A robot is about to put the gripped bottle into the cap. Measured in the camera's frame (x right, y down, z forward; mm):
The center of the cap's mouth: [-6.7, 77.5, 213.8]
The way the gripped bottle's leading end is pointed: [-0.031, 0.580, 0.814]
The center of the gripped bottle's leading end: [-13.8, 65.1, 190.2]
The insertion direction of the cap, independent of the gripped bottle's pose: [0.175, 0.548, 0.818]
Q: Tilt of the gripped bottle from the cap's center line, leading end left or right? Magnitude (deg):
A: left, 12 degrees

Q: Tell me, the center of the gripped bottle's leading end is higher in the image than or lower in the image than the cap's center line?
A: lower

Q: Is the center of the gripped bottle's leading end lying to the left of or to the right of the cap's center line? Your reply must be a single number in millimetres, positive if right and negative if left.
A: -2.4

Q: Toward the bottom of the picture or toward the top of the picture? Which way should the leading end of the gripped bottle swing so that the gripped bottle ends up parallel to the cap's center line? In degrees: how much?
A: up, 2 degrees
